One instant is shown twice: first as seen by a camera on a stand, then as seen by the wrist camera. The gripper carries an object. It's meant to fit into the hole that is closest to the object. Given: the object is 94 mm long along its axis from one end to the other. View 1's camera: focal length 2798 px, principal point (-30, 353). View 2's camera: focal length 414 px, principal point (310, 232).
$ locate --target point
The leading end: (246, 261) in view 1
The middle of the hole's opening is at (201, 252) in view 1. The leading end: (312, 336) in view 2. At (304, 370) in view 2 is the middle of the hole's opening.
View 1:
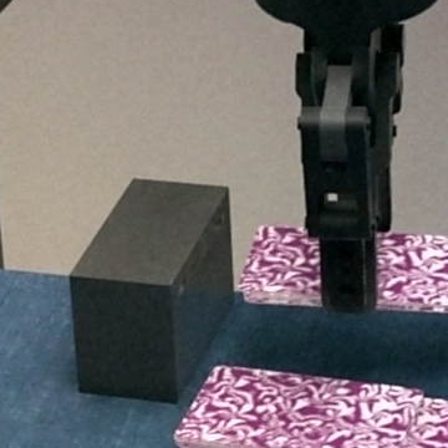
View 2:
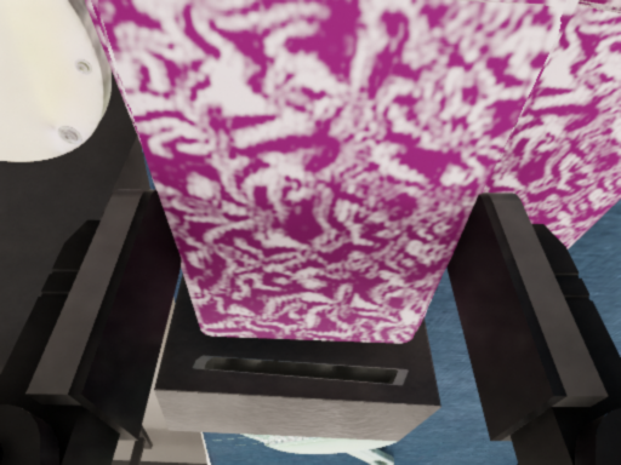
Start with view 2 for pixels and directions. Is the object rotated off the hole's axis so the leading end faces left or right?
Right
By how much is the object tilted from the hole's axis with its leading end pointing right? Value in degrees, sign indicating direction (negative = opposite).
+8
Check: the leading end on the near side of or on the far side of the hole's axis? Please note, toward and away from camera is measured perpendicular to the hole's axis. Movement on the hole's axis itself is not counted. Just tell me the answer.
Far side
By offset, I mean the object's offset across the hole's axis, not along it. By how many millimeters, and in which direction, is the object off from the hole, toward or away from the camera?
2.3 mm away from the camera
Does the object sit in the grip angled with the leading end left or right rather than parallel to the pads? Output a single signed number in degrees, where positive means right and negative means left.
0
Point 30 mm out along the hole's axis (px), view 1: (271, 259)
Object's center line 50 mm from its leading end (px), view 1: (367, 268)
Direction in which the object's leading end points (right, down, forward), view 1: [-0.98, -0.06, 0.21]
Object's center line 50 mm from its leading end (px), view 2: (317, 209)
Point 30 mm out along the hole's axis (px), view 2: (321, 325)
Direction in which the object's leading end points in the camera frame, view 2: [-0.01, 0.67, 0.75]
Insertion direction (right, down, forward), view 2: [-0.15, 0.63, 0.76]
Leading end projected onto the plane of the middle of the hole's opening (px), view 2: (303, 362)
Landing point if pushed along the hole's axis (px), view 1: (202, 257)
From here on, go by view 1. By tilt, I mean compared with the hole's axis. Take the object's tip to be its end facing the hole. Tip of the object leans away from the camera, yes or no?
No
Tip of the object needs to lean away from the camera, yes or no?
Yes
